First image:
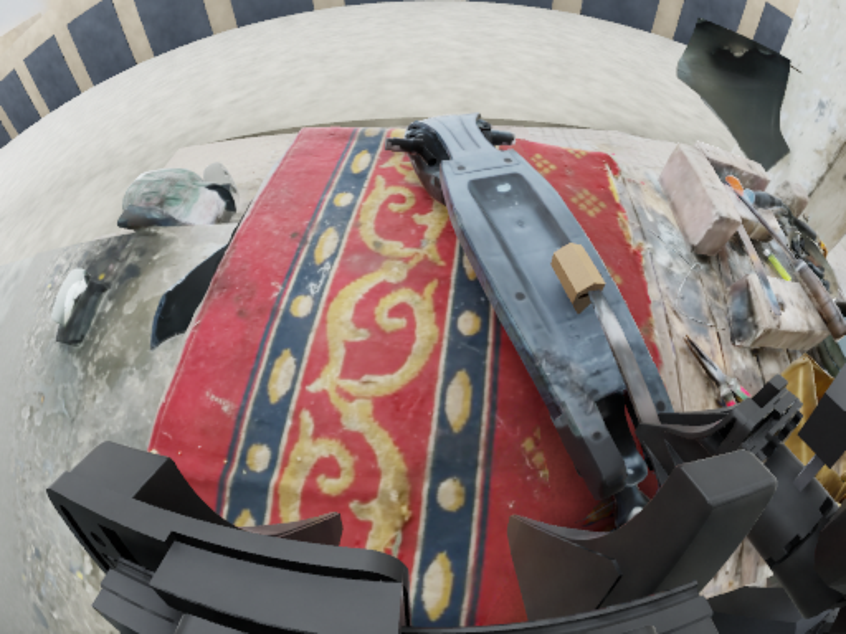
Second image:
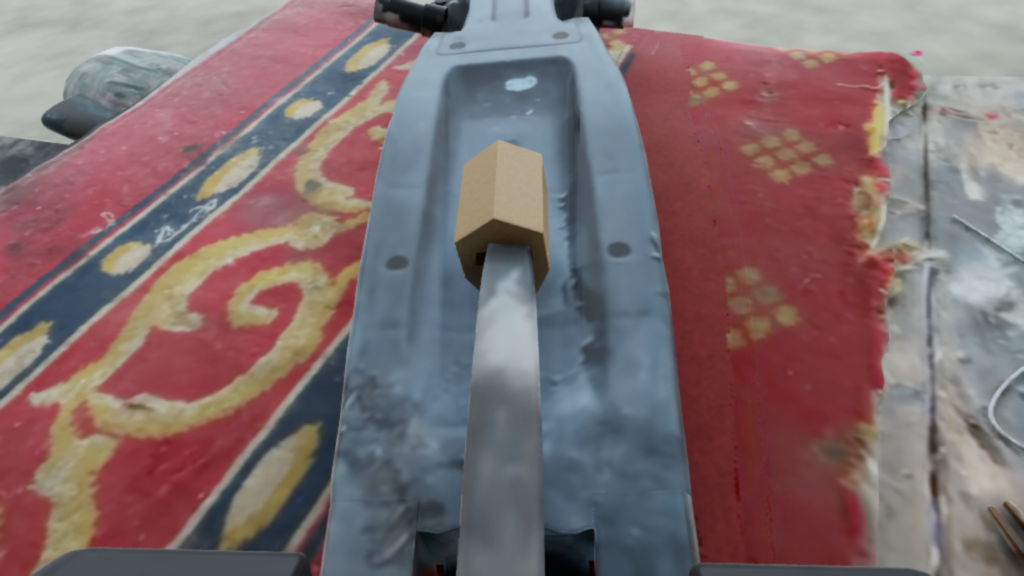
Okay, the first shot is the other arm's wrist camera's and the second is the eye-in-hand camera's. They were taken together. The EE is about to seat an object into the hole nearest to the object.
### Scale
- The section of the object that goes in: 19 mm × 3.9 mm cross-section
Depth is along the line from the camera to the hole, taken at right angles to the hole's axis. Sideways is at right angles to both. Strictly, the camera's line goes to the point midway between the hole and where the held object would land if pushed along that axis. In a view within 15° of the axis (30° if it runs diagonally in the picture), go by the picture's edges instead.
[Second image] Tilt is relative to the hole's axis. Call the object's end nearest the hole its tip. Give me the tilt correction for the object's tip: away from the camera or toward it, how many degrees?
Away from the camera, 5.3°
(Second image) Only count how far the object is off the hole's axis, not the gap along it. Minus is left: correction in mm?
-2 mm
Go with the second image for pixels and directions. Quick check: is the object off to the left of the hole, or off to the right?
It's off to the right.
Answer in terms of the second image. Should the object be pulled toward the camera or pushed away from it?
pushed
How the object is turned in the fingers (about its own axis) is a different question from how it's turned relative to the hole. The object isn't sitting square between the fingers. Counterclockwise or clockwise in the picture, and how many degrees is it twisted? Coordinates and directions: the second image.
Clockwise, 5.0°
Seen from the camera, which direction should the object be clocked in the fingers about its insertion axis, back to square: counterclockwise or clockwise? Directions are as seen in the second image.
counterclockwise
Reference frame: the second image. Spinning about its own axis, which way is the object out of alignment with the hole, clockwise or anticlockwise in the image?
It's out clockwise.
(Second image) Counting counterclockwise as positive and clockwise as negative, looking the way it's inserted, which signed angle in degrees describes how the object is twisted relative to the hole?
-15.7°
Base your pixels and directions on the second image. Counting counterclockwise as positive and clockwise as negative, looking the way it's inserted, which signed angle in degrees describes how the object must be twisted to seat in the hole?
15.7°
